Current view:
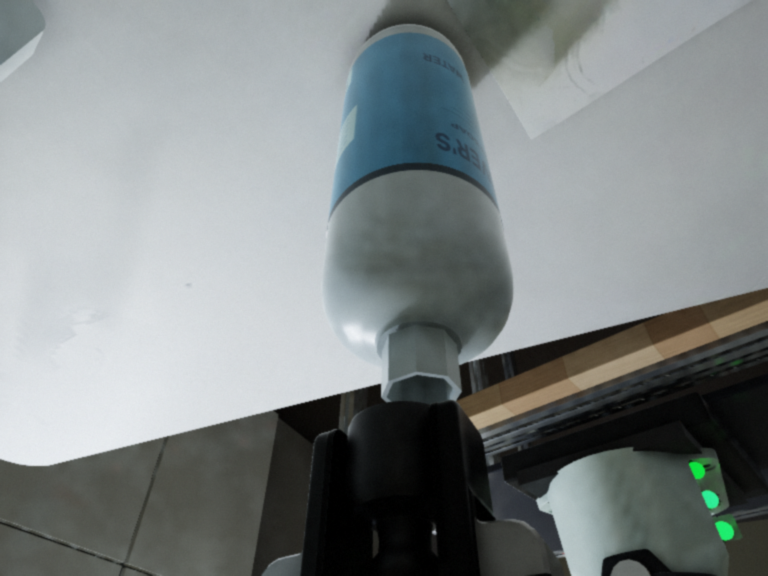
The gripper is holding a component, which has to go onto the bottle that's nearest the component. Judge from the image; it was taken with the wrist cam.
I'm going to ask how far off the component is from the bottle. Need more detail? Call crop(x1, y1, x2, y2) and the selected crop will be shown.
crop(230, 206, 600, 576)
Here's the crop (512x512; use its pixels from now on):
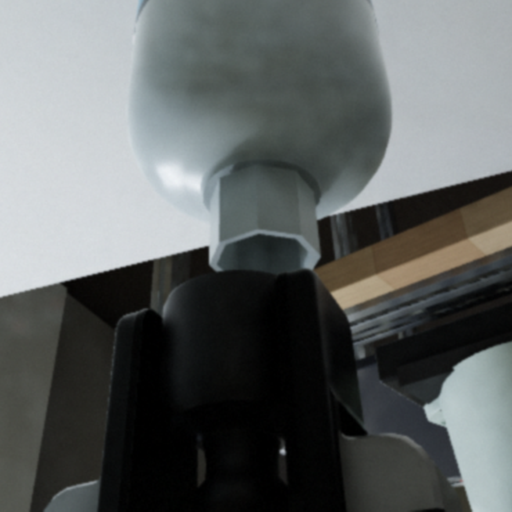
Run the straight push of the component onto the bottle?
No. Shift the component 5.5 mm right and 4.2 mm away from the camera. Then guide it straight on.
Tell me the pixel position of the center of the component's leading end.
(237, 305)
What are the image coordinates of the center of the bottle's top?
(264, 260)
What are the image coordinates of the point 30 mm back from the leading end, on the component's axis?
(242, 479)
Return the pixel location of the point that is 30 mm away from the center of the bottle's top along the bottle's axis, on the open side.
(271, 411)
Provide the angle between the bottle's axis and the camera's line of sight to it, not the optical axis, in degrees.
58°
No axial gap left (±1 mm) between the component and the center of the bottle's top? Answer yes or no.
no
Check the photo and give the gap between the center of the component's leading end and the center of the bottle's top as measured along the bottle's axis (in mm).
12.2 mm
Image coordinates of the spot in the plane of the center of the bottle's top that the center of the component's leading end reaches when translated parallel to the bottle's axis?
(236, 250)
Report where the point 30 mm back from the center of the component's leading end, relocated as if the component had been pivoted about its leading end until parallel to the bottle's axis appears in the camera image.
(240, 479)
